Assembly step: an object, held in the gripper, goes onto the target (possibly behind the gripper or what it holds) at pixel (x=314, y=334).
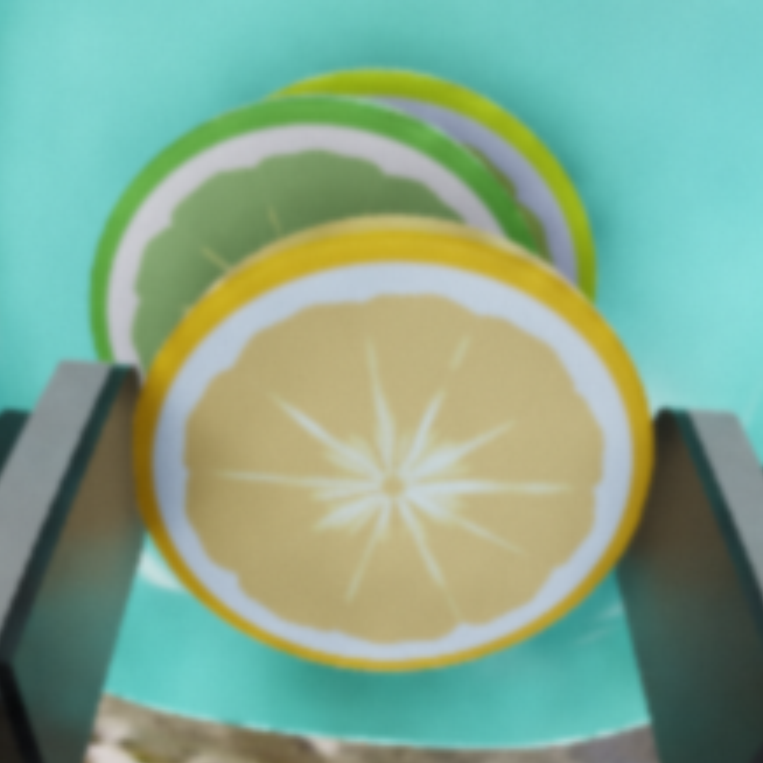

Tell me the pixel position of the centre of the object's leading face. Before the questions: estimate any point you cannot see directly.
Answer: (391, 441)
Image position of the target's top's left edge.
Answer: (85, 316)
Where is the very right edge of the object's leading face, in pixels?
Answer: (622, 454)
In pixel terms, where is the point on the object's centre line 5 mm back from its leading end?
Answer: (392, 469)
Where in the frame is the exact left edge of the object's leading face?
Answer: (153, 423)
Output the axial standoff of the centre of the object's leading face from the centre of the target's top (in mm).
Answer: 9.2
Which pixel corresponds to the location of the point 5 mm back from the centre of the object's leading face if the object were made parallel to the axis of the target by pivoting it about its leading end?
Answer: (391, 469)
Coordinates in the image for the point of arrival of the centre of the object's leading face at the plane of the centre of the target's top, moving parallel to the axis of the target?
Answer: (391, 396)
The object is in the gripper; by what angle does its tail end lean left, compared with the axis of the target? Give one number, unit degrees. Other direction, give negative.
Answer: -1
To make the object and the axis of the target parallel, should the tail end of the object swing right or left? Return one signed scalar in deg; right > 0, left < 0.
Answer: -1
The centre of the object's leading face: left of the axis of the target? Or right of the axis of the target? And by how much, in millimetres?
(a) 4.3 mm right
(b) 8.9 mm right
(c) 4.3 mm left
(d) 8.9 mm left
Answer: b
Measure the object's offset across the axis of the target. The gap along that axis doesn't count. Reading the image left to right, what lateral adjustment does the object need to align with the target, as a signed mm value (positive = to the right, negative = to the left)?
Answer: -8.9 mm
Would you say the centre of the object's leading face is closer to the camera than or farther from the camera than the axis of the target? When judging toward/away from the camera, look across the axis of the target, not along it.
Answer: Farther
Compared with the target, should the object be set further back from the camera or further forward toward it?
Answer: Further forward
